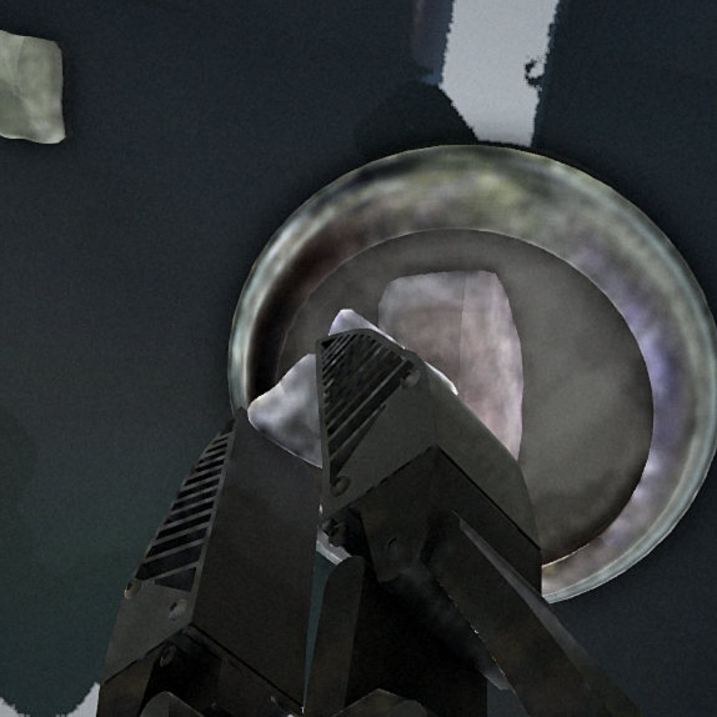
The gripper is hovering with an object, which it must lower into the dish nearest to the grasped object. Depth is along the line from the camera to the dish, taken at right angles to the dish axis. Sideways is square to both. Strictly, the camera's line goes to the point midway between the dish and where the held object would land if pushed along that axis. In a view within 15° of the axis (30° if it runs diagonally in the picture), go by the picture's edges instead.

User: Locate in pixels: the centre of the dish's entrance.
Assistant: (455, 416)
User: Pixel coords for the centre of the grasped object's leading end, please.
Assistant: (321, 415)
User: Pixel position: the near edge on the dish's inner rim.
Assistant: (542, 244)
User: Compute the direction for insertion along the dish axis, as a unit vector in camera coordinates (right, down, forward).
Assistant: [0.20, -0.27, 0.94]
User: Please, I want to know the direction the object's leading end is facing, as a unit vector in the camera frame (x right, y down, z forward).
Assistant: [-0.14, -0.55, 0.83]
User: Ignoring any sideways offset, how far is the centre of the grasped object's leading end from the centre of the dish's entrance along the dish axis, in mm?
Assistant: 10.9 mm
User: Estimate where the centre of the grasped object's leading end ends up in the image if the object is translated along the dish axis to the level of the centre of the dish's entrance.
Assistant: (333, 398)
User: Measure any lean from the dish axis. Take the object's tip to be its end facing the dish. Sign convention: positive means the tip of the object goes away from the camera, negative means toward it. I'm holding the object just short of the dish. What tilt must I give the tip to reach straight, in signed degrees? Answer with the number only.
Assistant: 9
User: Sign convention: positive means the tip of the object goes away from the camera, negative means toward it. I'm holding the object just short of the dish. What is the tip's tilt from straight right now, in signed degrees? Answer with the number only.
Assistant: -9
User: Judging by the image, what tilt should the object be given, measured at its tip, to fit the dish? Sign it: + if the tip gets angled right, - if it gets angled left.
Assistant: 25°
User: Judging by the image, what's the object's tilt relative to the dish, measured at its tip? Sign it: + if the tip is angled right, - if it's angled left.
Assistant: -25°
